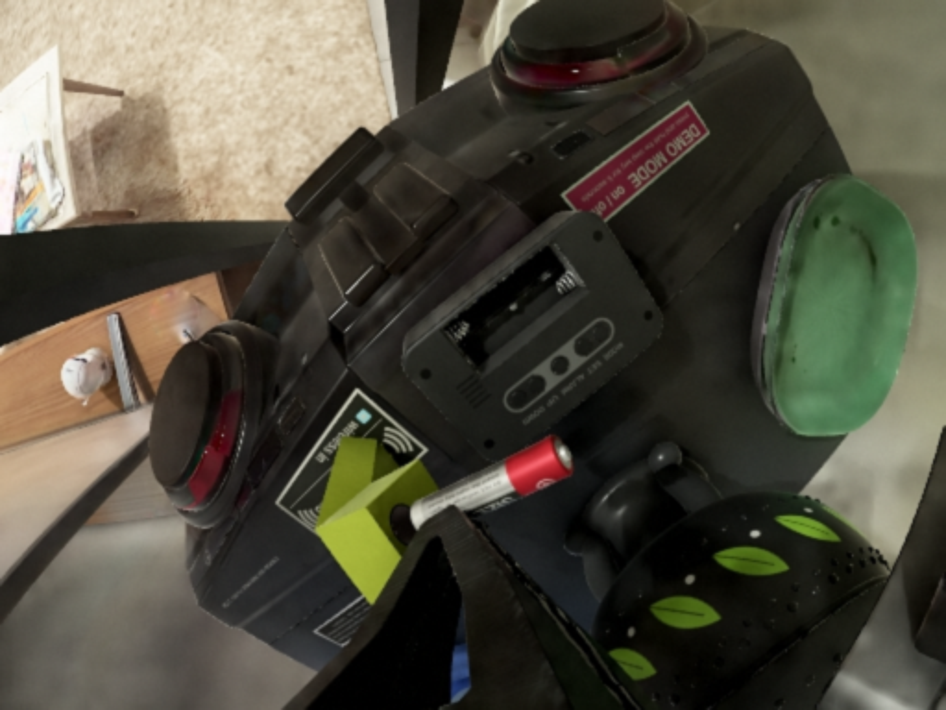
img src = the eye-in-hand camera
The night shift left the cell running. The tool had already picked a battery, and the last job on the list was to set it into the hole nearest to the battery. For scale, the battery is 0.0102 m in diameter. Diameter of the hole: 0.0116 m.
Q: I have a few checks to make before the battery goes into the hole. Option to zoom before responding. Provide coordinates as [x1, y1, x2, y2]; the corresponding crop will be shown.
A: [320, 430, 540, 650]
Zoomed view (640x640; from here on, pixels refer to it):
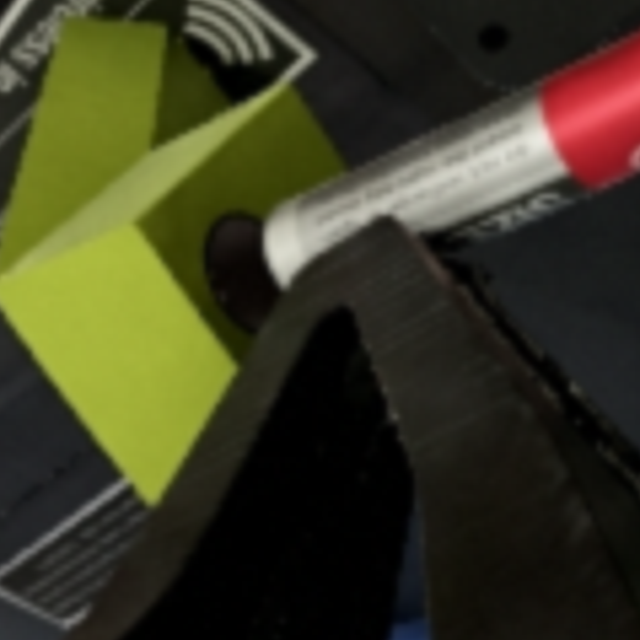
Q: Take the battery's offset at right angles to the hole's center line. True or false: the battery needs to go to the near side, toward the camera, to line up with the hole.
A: False
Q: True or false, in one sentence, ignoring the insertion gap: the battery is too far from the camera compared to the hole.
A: False, it is not too far from the camera.
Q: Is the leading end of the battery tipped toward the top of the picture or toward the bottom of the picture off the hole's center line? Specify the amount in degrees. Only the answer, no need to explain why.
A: 0 degrees
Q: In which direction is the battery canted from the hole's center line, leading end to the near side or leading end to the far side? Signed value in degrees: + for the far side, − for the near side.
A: -2
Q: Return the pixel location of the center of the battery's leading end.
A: (299, 255)
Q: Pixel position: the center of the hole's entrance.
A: (253, 274)
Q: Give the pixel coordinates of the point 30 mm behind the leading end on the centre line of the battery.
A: (569, 135)
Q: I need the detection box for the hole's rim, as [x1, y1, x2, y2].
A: [209, 219, 295, 329]
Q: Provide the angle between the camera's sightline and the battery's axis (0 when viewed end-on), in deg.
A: 53 degrees
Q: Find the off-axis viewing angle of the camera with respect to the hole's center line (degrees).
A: 49 degrees
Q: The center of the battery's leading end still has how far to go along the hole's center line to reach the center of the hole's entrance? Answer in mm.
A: 8.7 mm
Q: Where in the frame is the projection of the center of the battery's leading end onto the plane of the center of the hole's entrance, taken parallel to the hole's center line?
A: (235, 281)
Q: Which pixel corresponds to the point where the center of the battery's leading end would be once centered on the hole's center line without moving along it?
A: (317, 247)
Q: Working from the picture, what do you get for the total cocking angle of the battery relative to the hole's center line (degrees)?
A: 2 degrees
